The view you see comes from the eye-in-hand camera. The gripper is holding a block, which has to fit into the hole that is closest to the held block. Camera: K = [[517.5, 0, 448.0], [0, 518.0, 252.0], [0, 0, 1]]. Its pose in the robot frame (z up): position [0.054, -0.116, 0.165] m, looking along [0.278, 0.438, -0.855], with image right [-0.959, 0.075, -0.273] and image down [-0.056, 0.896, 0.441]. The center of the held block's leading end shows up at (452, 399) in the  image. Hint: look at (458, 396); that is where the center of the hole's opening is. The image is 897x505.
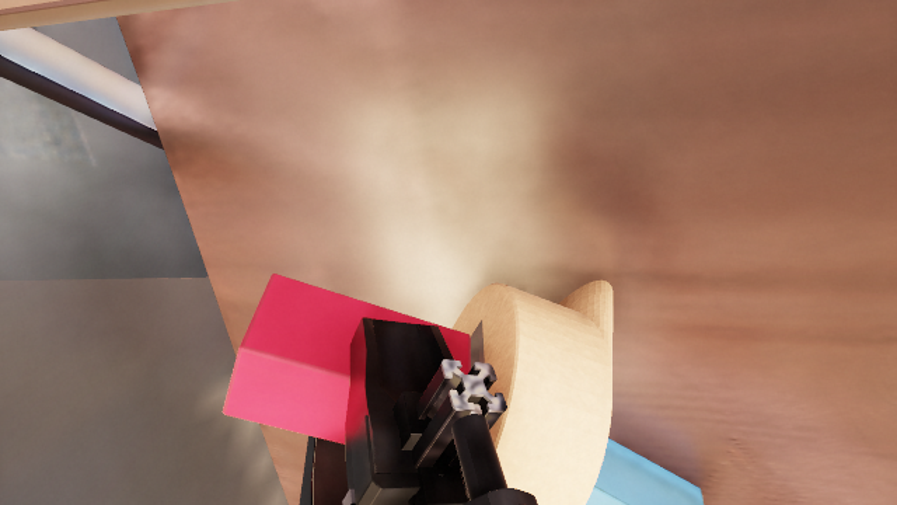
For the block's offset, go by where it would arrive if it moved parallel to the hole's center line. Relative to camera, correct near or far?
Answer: Far
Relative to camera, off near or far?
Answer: Near
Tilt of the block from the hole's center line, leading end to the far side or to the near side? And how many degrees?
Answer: far side, 0.2 degrees
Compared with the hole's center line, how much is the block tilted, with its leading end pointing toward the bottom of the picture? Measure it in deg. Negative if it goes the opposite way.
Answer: -1.5
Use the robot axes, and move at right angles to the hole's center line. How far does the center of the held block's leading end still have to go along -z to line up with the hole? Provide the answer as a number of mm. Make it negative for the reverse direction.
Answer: 6
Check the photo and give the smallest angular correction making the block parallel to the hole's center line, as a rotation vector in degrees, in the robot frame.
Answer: [1, 1, -1]
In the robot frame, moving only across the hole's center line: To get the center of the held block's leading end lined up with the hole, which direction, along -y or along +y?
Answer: +y
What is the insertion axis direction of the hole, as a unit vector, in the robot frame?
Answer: [-0.83, 0.47, -0.28]
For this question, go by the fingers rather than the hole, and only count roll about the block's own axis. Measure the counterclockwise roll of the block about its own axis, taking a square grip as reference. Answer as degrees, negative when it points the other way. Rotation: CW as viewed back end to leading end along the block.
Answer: -1.8
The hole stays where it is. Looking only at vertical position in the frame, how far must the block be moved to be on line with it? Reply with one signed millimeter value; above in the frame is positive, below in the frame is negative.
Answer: +1 mm
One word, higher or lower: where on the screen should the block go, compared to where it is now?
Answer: higher
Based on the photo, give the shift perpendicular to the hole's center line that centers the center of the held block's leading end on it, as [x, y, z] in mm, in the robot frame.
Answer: [3.9, 3.2, -6.1]
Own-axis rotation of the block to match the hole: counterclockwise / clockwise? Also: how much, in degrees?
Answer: counterclockwise, 2.1 degrees
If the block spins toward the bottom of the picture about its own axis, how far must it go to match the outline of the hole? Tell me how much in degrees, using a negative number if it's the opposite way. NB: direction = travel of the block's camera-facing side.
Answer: -2.1
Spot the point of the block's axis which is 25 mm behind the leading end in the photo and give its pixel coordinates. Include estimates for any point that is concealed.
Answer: (371, 377)
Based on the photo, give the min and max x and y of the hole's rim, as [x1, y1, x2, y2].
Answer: [437, 331, 481, 464]
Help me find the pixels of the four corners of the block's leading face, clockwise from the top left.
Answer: (471, 334), (473, 412), (431, 467), (435, 389)
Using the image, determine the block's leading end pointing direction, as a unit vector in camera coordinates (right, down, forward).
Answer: [0.92, 0.32, 0.23]
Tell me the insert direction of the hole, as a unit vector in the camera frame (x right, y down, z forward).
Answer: [0.91, 0.35, 0.22]
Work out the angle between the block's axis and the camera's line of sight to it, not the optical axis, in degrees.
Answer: 71.6 degrees
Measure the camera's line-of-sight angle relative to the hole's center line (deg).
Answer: 71.3 degrees
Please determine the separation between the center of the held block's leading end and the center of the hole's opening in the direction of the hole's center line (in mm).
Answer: 4 mm
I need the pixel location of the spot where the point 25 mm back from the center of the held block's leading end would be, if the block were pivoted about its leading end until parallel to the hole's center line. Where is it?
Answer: (372, 374)
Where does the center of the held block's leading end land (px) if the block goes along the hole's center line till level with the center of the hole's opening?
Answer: (465, 403)
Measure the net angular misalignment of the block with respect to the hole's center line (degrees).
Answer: 1.5 degrees
